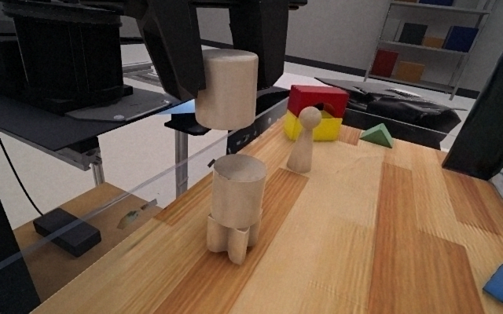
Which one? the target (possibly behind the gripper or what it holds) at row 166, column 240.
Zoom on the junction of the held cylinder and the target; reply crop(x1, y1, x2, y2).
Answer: crop(100, 10, 330, 240)
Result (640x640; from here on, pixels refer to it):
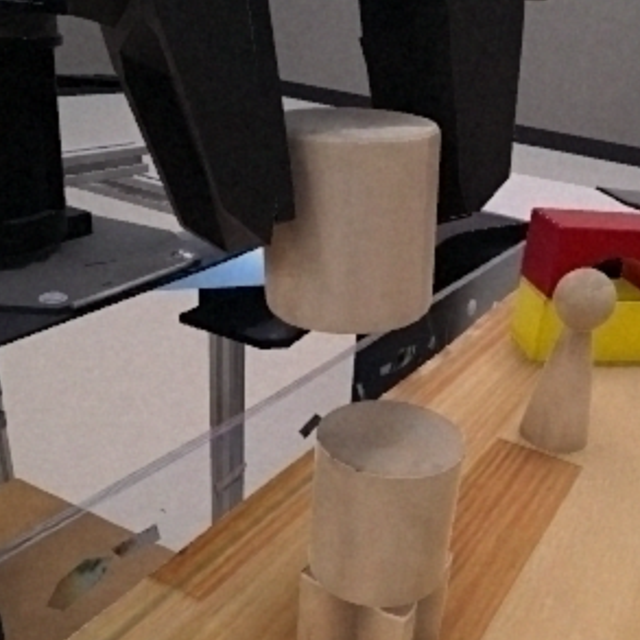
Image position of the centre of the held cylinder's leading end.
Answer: (349,303)
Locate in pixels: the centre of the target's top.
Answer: (391,435)
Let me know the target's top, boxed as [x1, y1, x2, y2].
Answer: [316, 399, 466, 477]
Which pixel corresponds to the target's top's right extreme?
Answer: (466,442)
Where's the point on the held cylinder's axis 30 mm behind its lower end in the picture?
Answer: (349,124)
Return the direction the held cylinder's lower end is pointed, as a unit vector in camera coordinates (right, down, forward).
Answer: [-0.04, 0.87, 0.49]
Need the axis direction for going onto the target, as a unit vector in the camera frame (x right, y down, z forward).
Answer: [-0.12, 0.87, 0.47]
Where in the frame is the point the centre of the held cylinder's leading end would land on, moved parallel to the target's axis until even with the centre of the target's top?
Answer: (340,424)
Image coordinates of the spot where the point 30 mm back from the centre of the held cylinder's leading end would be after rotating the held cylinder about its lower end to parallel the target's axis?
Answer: (363,124)
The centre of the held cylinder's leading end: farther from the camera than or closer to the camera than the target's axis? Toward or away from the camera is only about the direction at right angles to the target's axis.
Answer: Farther
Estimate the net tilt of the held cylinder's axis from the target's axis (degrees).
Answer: 4°
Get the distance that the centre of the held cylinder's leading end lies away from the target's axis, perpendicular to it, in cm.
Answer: 1.0 cm
